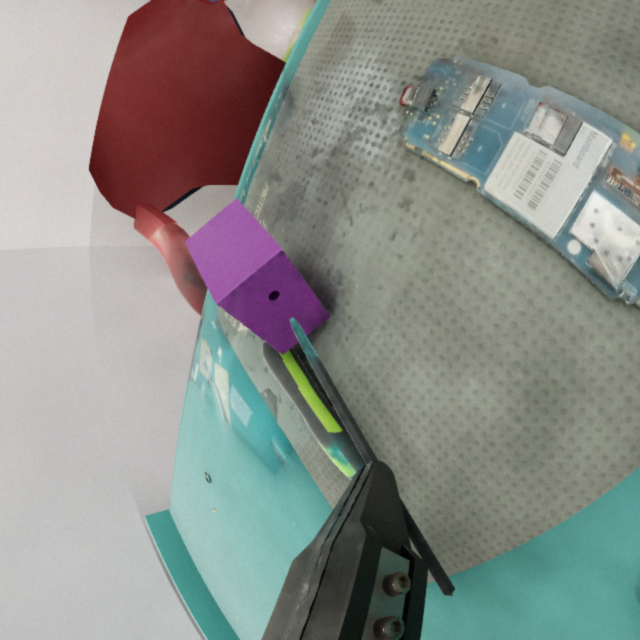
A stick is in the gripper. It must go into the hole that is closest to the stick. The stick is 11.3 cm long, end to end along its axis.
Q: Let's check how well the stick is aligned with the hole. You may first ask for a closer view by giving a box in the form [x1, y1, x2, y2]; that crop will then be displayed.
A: [230, 250, 360, 380]
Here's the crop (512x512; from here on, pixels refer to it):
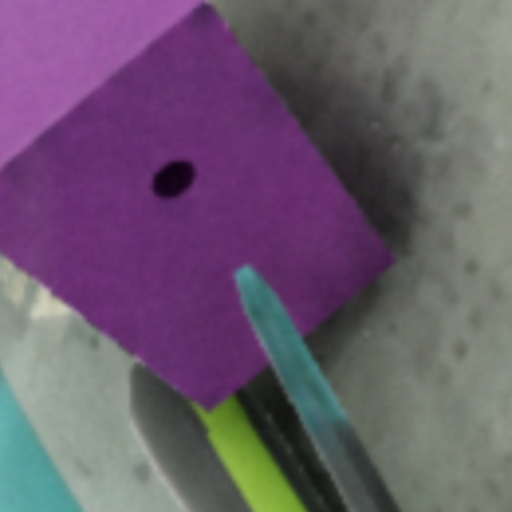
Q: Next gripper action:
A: Tilt the stick's rear end 6° right, pivoting on its leading end. Move the stick 6.0 mm to the near side. Then slide it straight in.
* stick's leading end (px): [243, 273]
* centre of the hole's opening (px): [173, 179]
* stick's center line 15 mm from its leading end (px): [307, 389]
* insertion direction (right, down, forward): [-0.54, -0.66, 0.53]
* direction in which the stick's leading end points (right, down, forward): [-0.44, -0.72, 0.54]
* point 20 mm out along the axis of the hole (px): [274, 316]
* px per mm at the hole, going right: 10.1
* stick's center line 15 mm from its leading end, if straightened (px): [323, 379]
